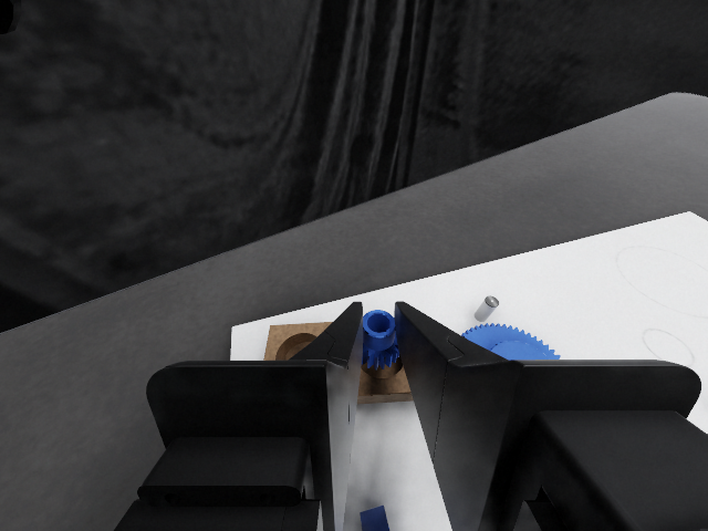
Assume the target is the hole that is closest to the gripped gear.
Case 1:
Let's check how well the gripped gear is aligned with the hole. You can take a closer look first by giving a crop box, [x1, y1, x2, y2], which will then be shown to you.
[320, 300, 440, 420]
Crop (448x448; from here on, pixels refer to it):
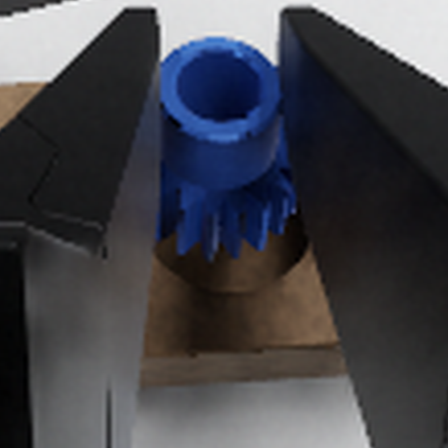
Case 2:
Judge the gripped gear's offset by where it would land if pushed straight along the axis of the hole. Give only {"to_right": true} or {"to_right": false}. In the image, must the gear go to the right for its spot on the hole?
{"to_right": true}
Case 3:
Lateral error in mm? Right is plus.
-1.9 mm
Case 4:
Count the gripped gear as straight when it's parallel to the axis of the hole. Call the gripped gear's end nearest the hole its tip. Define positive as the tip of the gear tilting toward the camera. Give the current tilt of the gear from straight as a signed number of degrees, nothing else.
12
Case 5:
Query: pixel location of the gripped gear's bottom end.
(212, 181)
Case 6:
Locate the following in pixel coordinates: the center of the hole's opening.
(225, 193)
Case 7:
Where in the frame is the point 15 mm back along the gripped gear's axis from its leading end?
(217, 112)
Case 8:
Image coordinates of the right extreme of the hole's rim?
(320, 208)
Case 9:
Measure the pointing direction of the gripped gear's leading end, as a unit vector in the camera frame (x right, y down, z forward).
[0.02, 0.78, 0.62]
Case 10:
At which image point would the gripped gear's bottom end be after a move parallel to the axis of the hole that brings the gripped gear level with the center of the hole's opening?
(211, 189)
